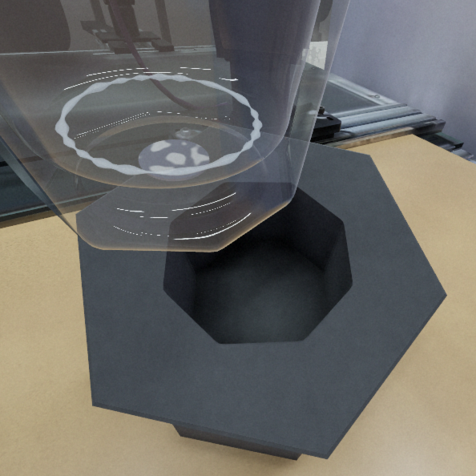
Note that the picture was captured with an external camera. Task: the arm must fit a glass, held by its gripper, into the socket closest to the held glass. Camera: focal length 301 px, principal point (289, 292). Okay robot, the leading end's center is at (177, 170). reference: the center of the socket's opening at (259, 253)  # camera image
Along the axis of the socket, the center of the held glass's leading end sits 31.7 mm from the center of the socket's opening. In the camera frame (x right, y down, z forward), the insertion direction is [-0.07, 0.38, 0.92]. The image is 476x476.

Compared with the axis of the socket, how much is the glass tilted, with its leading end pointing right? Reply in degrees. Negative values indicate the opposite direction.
-5.6

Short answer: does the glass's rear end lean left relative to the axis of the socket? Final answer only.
no

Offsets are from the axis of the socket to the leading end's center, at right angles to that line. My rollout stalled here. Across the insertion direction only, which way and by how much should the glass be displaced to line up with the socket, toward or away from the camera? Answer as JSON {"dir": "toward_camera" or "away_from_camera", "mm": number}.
{"dir": "toward_camera", "mm": 4}

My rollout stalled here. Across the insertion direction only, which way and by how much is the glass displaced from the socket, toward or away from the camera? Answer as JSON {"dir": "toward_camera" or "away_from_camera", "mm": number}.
{"dir": "away_from_camera", "mm": 4}

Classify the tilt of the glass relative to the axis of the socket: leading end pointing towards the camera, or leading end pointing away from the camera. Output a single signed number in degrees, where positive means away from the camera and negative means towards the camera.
-10.9

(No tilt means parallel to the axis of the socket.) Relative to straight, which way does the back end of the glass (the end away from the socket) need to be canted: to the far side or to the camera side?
Camera side

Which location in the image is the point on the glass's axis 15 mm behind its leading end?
(159, 87)

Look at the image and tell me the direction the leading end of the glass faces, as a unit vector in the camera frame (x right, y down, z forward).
[-0.12, 0.56, 0.82]

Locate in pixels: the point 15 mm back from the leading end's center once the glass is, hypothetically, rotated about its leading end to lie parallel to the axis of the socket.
(151, 98)

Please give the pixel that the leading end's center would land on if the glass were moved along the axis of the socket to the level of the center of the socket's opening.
(206, 249)
